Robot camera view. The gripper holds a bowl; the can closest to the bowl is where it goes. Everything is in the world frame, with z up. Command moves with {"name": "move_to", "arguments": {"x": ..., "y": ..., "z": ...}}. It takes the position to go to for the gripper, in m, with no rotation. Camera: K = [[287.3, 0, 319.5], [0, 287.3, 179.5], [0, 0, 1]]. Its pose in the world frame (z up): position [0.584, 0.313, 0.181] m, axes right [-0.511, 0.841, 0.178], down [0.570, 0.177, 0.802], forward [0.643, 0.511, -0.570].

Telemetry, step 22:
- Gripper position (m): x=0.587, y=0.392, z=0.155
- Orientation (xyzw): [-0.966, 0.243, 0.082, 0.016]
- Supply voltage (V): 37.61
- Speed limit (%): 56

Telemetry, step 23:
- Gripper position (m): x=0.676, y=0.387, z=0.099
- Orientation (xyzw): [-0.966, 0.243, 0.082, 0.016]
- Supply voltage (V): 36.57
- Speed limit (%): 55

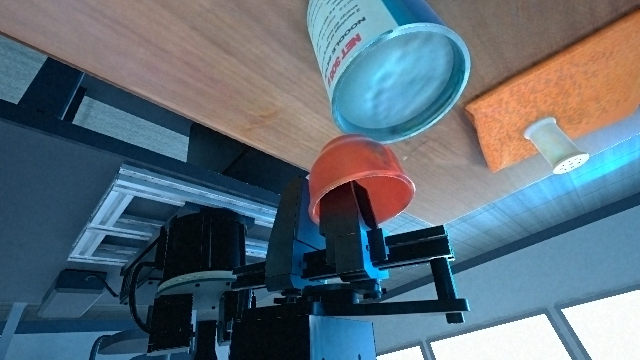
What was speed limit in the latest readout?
55%
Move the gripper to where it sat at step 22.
{"name": "move_to", "arguments": {"x": 0.587, "y": 0.392, "z": 0.155}}
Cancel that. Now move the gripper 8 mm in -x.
{"name": "move_to", "arguments": {"x": 0.668, "y": 0.387, "z": 0.099}}
